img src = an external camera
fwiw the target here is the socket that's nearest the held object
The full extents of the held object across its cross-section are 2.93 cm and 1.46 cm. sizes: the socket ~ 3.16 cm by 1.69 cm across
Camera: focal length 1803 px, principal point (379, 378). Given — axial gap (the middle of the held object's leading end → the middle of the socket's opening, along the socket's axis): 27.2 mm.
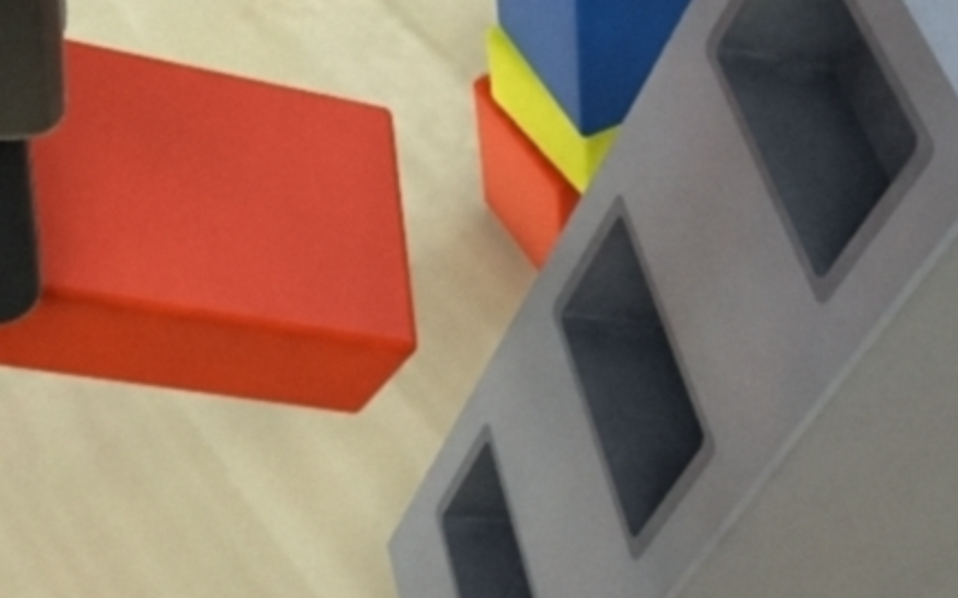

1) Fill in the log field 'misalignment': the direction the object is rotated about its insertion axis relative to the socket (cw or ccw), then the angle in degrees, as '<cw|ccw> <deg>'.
cw 12.0
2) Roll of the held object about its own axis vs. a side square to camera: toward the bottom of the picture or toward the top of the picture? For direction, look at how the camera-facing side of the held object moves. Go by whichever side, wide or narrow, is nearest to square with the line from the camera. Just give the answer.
up
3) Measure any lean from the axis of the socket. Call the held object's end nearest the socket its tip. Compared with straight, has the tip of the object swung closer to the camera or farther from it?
farther
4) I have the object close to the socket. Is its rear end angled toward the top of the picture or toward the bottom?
Top
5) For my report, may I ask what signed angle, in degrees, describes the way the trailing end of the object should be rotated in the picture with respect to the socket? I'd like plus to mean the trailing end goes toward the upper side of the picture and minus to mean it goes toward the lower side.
-3.4°
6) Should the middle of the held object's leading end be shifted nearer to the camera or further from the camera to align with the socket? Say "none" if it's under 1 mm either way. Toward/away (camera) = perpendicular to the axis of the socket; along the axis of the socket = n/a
nearer
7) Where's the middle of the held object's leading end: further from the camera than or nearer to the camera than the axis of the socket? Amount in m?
further, 0.0054 m
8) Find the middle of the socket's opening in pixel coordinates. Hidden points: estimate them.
(626, 373)
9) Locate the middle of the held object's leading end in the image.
(377, 260)
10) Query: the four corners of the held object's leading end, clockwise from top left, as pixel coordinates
(395, 105), (422, 350), (359, 418), (338, 182)
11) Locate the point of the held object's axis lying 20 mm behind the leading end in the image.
(193, 228)
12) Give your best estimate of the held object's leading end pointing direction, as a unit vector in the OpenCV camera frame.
[0.90, 0.13, 0.41]
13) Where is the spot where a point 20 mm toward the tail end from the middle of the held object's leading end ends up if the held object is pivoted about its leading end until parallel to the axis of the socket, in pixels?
(189, 240)
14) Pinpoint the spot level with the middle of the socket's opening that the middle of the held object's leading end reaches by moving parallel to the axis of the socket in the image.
(611, 285)
